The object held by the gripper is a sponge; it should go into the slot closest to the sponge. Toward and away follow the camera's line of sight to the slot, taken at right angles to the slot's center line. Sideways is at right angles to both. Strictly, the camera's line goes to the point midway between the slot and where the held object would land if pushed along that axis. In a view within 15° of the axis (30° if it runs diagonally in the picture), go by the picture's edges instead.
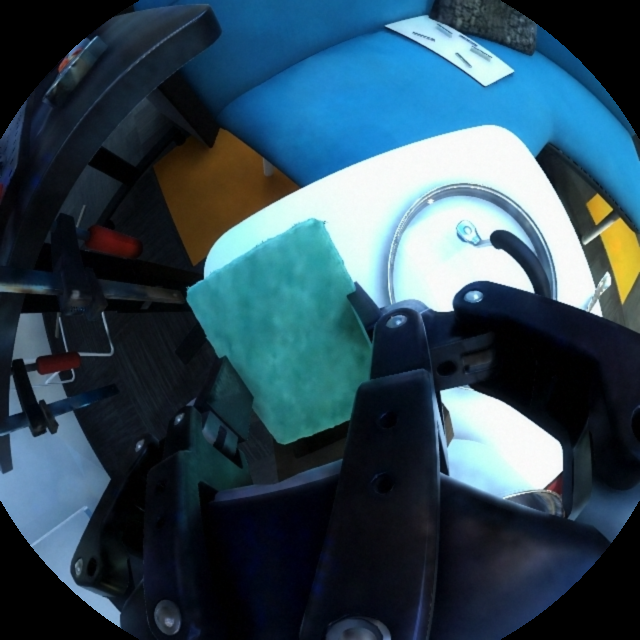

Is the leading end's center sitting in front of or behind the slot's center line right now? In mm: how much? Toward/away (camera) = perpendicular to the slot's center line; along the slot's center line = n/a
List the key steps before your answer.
Leading end at x=339, y=416, slot at x=344, y=419
Gap along the axis ≈ 10.0 mm
Pushed straight in, it lands at x=348, y=425
Its miss has a component of 6.4 px toward the viewer
Scale that way ≈ 1.58 px/mm
Offset = 6.4 / 1.58 = 4.1 mm
Answer: In front, 4.1 mm
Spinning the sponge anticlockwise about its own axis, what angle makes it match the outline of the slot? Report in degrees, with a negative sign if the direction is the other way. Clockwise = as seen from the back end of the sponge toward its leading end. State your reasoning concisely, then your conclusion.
Across its leading end, its midline runs from x=286, y=436 to x=395, y=391
Matched to the slot, that would run from x=286, y=438 to x=394, y=389
So it's rolled about 3° clockwise
Answer: 3
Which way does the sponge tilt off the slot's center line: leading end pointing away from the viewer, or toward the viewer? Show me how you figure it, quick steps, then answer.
If it were straight, the sponge would be seen about 38° from end-on
It's seen about 56° from end-on
Its back end leans 56 - 38 = 18° away from the viewer, so its leading end points toward the viewer
Answer: Toward
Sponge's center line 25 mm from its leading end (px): x=315, y=374
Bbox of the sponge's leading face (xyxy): [286, 384, 399, 445]
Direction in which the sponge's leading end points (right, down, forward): [0.45, 0.87, 0.22]
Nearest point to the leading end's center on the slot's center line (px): x=335, y=411
